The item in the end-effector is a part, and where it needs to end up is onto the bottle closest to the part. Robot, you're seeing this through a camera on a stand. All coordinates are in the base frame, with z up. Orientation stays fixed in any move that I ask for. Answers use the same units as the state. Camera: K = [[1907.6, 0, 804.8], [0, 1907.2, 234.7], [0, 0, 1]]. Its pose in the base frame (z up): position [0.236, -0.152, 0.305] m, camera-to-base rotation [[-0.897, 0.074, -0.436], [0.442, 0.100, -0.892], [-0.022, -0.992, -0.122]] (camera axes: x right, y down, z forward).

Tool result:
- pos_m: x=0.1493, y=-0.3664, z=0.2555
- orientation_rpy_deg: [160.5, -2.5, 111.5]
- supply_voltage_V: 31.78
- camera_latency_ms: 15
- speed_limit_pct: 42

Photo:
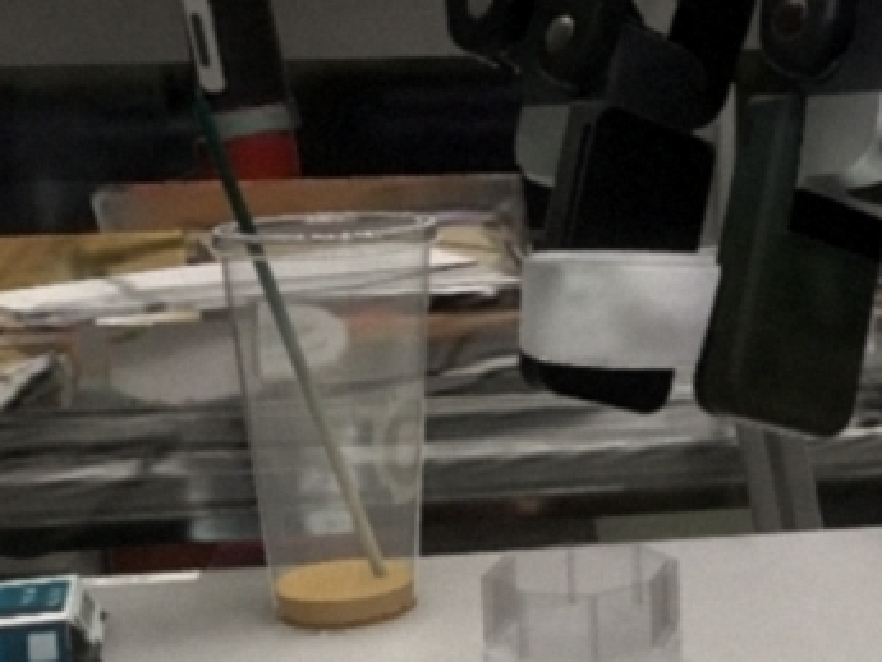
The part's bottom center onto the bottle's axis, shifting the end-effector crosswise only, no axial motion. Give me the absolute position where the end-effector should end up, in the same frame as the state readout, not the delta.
x=0.1563, y=-0.3721, z=0.2555
